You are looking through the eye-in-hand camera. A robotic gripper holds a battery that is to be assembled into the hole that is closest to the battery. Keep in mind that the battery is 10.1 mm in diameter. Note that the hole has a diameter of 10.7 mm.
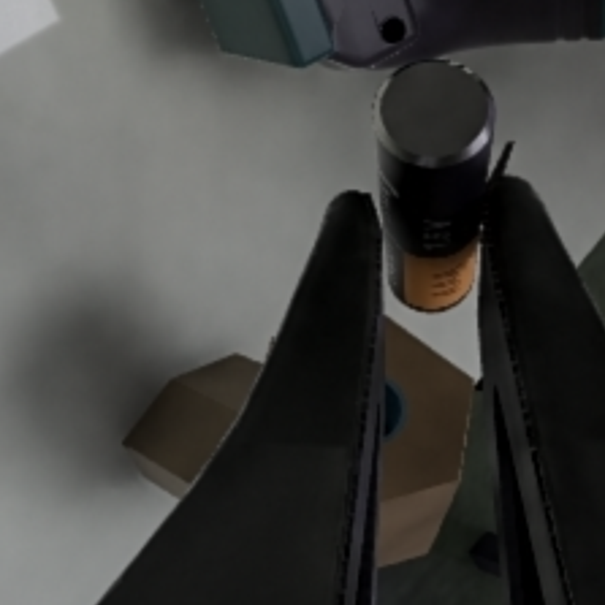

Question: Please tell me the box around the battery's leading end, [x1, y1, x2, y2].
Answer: [388, 239, 472, 316]
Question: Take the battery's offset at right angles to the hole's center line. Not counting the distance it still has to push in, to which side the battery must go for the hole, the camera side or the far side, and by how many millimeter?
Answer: To the camera side, 3.1 mm.
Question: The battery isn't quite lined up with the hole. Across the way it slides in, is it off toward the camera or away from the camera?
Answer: away
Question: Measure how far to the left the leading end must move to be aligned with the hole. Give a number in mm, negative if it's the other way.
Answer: 4.4
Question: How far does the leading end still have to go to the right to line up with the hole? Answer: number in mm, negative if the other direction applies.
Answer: -4.4
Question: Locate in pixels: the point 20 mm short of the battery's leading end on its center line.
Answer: (431, 216)
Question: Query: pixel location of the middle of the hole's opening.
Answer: (362, 407)
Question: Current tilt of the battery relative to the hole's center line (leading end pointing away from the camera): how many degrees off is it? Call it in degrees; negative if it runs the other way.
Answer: 18
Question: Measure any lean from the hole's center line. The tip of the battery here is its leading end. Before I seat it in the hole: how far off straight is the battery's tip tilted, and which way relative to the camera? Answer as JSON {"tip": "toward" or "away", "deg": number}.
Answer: {"tip": "away", "deg": 18}
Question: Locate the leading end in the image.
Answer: (430, 277)
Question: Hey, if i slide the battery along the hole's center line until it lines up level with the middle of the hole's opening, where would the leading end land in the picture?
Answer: (398, 396)
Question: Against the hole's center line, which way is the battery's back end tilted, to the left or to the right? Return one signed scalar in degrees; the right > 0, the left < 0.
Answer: -5
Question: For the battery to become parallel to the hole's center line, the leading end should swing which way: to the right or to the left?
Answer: left
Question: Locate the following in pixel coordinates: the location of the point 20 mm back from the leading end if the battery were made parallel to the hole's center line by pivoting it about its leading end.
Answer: (458, 170)
